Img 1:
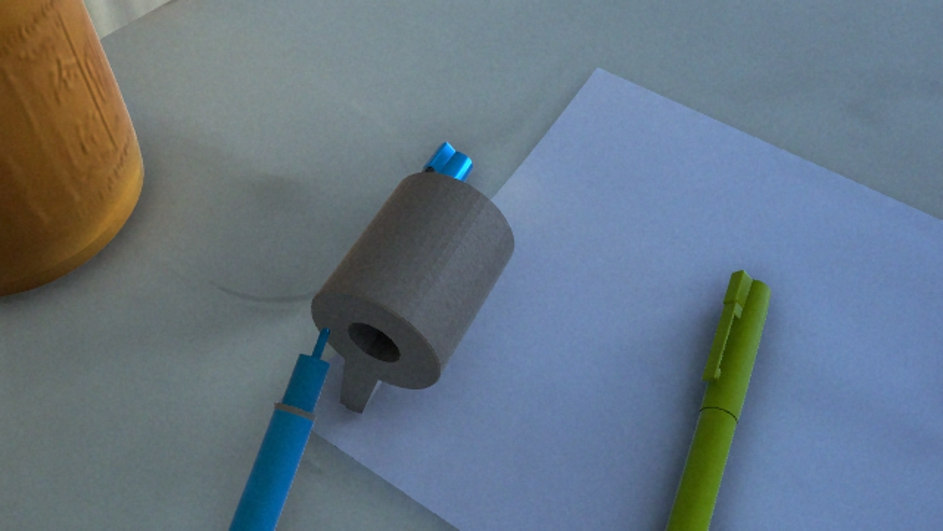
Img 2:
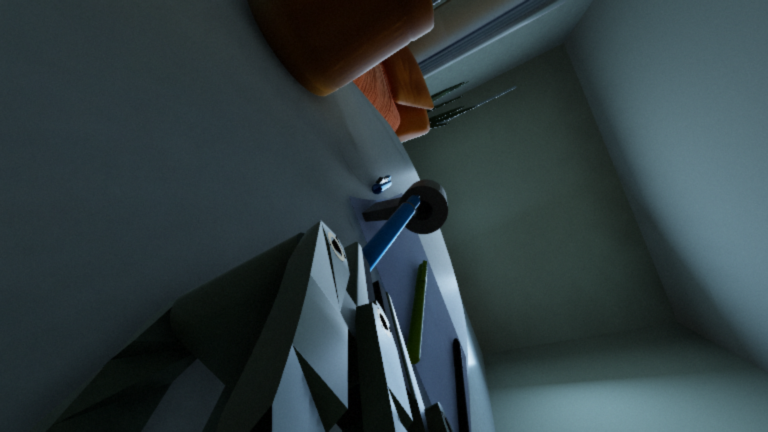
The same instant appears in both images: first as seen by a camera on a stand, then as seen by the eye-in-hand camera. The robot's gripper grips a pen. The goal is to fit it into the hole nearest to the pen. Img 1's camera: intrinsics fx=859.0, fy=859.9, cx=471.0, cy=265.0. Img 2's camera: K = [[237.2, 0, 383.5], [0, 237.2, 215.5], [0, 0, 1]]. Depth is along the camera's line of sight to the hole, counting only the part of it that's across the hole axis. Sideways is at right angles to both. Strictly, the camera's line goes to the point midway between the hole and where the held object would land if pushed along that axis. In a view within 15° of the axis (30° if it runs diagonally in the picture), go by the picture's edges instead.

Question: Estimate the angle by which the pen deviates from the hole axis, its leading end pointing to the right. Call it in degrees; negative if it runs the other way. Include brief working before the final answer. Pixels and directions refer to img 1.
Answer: Leading end at x=326, y=327
50 mm back along its center line: x=259, y=509
If it were straight, that would be at x=215, y=482
The difference has a component of 51.0 px to the right
At about 4.04 px/mm, that's 51.0 / 4.04 = 12.6 mm
Its rear end leans asin(12.6 / 50) = 15° that way, so its leading end points to the left
So: -15
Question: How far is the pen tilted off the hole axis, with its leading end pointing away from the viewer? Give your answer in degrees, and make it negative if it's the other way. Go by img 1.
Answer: -15
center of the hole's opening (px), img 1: x=373, y=342
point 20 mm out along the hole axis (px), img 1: x=334, y=400
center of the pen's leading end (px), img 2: x=418, y=195
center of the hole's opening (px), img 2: x=422, y=210
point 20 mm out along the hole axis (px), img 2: x=420, y=216
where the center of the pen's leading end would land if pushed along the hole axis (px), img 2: x=418, y=195
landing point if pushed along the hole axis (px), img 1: x=332, y=320
